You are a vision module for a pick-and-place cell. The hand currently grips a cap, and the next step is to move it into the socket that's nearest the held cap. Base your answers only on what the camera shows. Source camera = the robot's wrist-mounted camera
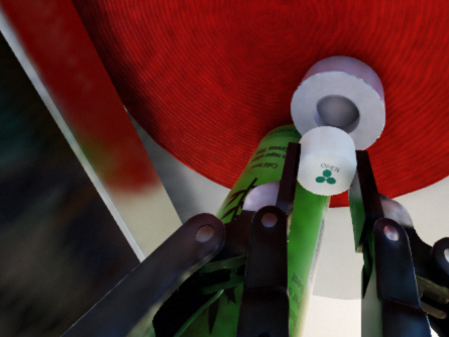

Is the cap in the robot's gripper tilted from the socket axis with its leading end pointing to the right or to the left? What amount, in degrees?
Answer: Left, 11.0°
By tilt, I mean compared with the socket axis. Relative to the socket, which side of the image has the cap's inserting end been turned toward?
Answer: Left
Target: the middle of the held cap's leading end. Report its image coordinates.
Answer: (326, 147)
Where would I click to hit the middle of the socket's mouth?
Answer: (336, 115)
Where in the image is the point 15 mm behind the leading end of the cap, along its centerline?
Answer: (326, 170)
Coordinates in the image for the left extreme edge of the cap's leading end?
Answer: (298, 143)
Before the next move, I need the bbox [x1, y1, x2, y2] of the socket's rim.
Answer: [313, 94, 359, 135]
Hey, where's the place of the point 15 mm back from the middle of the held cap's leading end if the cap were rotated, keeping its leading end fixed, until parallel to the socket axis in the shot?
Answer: (320, 168)
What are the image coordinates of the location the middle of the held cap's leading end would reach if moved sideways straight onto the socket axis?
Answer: (327, 150)
